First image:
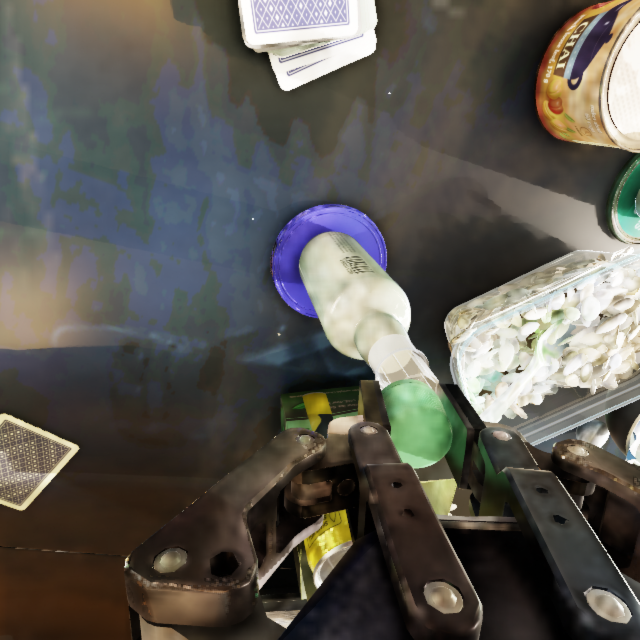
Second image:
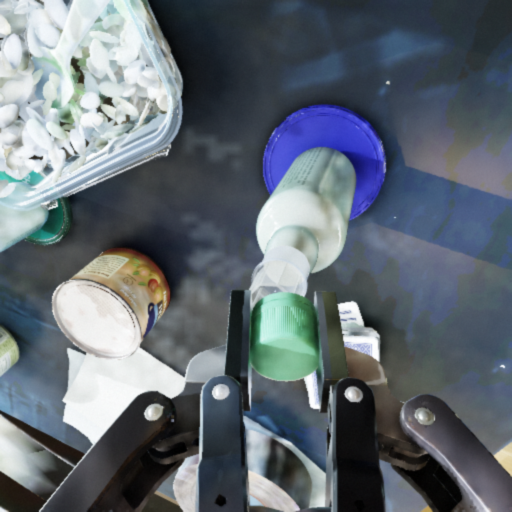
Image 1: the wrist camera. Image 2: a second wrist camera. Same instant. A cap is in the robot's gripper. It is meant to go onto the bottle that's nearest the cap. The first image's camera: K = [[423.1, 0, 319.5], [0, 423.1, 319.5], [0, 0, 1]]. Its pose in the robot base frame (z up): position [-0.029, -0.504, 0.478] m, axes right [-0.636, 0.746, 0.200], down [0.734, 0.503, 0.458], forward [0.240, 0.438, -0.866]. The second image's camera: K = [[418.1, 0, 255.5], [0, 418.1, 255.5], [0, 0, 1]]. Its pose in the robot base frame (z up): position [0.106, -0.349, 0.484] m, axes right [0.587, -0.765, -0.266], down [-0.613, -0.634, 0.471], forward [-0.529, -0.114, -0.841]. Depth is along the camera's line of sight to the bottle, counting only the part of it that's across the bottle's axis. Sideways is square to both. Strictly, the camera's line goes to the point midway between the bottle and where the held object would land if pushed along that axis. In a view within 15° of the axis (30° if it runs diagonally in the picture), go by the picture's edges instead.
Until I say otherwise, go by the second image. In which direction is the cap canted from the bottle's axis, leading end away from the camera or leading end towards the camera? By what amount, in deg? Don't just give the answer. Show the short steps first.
Leading end at [284, 315]
20 mm back along its center line: [285, 358]
If it were straight, that would be at [271, 350]
The difference has a component of 3.9 px away from the camera
At about 2.16 px/mm, that's 3.9 / 2.16 = 1.8 mm
Its back end leans asin(1.8 / 20) = 5° that way, so its leading end points towards the camera
Answer: towards, 5°
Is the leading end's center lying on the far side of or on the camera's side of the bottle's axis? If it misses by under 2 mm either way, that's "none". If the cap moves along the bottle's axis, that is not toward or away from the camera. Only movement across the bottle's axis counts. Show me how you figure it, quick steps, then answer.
The second image: leading end at [284, 315], bottle at [270, 303]
The first image: leading end at [406, 407], bottle at [416, 393]
Let g be the gap along the axis, d the offset away from the second image's camera, and s the offset to the right in the second image
s ≈ 6.5 mm
In the second image it looks 2.2 mm out along the axis: 0.61 g + 0.79 d - 0.02 s = 2.2
In the first image it looks 2.7 mm out along the axis: 0.7 g - 0.46 d - 0.55 s = 2.7
Solving: g = 7.2 mm, d = -2.6 mm
Answer: camera's side
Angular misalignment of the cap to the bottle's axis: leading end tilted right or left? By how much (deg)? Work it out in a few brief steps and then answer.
Leading end at [284, 315]
20 mm back along its center line: [285, 358]
If it were straight, that would be at [271, 350]
The difference has a component of 15.6 px right
At about 2.95 px/mm, that's 15.6 / 2.95 = 5.3 mm
Its back end leans asin(5.3 / 20) = 15° that way, so its leading end points left
Answer: left, 15°
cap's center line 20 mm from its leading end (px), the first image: [416, 437]
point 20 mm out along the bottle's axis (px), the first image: [437, 426]
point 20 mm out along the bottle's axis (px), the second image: [257, 335]
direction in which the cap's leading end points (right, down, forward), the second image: [0.03, -0.62, 0.78]
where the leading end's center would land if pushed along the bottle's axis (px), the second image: [287, 304]
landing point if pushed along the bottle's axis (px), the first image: [399, 396]
